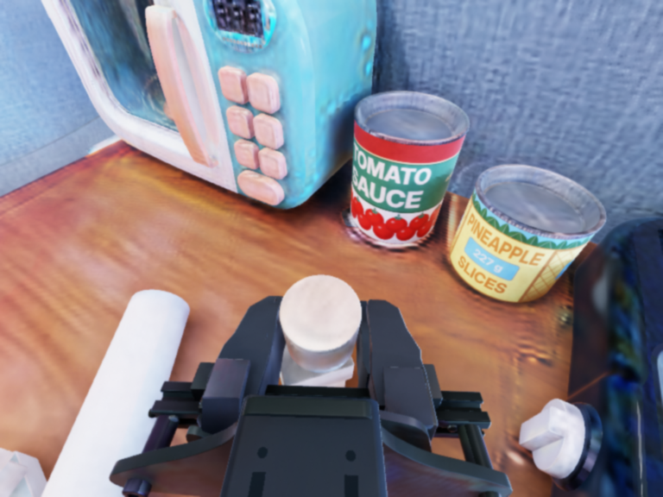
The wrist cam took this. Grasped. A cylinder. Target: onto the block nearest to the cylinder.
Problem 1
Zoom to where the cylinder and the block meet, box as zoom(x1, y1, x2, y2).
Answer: zoom(230, 250, 420, 440)
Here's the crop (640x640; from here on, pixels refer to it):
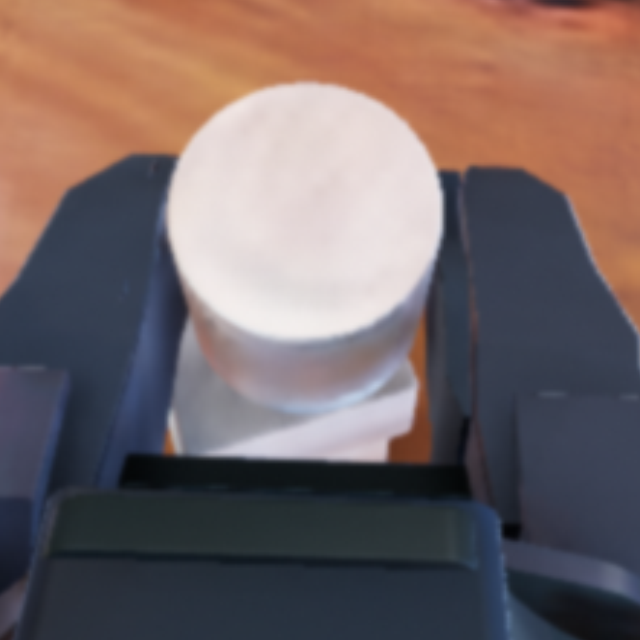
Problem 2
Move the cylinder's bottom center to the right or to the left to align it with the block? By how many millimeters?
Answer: 4 mm left
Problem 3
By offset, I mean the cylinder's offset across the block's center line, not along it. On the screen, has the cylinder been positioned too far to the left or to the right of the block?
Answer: It has been positioned too far to the right.
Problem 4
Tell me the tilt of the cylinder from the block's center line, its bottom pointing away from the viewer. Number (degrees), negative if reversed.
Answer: +9
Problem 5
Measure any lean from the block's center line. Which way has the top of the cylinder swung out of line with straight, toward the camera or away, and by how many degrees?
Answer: Toward the camera, 9°
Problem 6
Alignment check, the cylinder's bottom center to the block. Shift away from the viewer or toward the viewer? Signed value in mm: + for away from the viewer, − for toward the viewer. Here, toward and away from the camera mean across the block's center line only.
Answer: 0
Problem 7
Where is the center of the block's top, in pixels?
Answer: (273, 319)
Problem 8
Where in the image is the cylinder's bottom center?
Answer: (306, 295)
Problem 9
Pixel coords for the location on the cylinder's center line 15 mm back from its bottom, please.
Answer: (306, 252)
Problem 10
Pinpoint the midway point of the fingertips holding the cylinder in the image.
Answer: (309, 193)
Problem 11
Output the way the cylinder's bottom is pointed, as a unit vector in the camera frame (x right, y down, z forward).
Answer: [-0.02, 0.56, 0.83]
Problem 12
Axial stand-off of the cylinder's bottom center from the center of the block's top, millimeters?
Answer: 7 mm
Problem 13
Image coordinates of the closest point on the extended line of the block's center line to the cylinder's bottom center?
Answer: (272, 293)
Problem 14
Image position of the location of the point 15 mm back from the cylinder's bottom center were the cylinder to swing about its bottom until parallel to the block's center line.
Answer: (306, 234)
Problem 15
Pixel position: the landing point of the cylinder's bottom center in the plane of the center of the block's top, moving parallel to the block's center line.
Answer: (306, 321)
